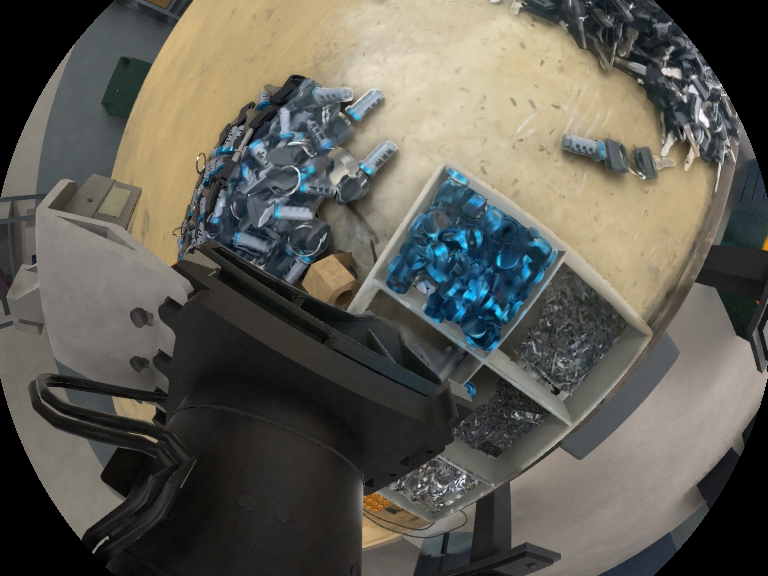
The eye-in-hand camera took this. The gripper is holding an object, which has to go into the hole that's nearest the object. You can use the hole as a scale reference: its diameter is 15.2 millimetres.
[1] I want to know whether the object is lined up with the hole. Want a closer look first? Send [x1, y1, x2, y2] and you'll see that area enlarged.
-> [310, 260, 410, 360]
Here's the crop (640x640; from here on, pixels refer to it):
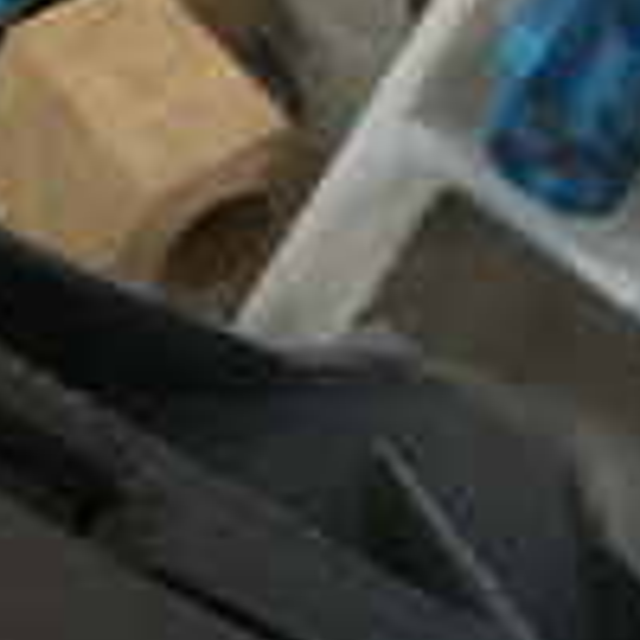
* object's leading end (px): (340, 360)
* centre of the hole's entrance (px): (214, 245)
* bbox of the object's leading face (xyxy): [295, 318, 384, 400]
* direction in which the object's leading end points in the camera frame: [-0.66, -0.67, 0.35]
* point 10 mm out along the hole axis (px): (271, 310)
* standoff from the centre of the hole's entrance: 19.9 mm
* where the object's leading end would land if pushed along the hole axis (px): (222, 227)

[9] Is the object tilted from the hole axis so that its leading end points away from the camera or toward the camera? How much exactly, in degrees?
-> toward, 2.1°

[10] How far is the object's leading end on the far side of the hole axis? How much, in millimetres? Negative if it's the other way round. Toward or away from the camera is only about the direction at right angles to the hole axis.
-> -2.0

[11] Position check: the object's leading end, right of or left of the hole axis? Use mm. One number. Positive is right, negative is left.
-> 1.9

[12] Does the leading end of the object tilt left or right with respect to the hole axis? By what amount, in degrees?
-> left, 0.2°
